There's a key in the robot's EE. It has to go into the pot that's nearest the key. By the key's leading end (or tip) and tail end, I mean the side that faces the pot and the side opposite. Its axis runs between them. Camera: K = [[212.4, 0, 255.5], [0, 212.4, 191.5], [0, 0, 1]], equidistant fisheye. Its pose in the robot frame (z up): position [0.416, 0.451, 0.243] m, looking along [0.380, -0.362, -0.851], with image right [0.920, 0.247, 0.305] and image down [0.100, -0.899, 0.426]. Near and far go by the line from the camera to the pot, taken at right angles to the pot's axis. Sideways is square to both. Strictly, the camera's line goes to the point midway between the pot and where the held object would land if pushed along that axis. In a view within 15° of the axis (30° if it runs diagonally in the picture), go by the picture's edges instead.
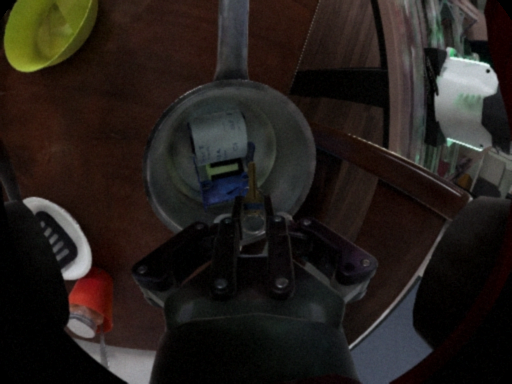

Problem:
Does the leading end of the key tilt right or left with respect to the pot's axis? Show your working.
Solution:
Leading end at [252, 210]
10 mm back along its center line: [252, 216]
If it were straight, that would be at [256, 216]
The difference has a component of 3.0 px left
At about 1.18 px/mm, that's 3.0 / 1.18 = 2.5 mm
Its tail end leans asin(2.5 / 10) = 14° that way, so its leading end points right
Answer: Right

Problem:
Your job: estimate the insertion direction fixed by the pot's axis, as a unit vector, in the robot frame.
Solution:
[0.00, 0.00, -1.00]

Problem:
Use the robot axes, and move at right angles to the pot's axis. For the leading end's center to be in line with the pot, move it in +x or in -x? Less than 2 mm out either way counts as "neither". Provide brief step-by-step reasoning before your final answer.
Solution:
Move right ≈ 3.4 mm, along [0.76, 0.66, 0.00]
Move away from the camera ≈ -35.0 mm, along [0.66, -0.76, 0.00]
x: 3.4 × 0.76 + -35.0 × 0.66 = -20.5 mm
Answer: -x

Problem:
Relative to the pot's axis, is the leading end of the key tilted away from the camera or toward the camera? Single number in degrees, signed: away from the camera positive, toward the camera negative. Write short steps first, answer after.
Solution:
Leading end at [252, 210]
10 mm back along its center line: [252, 216]
If it were straight, that would be at [256, 216]
The difference has a component of 1.4 px toward the camera
At about 0.94 px/mm, that's 1.4 / 0.94 = 1.5 mm
Its tail end leans asin(1.5 / 10) = 9° that way, so its leading end points away from the camera
Answer: 9

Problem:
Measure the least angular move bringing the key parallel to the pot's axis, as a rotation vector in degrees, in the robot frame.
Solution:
[-3, 17, 0]

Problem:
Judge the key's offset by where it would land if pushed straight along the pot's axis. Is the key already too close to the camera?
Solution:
No

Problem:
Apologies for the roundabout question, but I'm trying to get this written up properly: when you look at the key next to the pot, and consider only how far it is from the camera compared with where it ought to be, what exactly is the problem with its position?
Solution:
It's too far from the camera

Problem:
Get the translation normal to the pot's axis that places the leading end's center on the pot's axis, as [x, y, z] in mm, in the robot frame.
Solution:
[-20.4, 28.7, 0.0]

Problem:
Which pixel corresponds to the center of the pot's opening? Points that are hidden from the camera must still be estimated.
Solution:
[236, 175]

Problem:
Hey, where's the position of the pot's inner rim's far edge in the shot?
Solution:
[269, 232]

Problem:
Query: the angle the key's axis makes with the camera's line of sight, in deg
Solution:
30 degrees

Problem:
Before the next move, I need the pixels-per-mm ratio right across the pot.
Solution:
1.2

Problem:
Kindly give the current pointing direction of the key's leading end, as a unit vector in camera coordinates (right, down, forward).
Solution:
[-0.01, -0.43, 0.90]

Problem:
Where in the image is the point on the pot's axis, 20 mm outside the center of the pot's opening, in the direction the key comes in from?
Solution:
[242, 184]

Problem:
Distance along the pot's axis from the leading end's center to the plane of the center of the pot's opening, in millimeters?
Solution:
6.5 mm

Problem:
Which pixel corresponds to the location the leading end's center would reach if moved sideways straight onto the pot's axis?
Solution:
[237, 178]

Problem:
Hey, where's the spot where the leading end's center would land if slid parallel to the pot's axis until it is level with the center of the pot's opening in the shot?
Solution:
[250, 207]
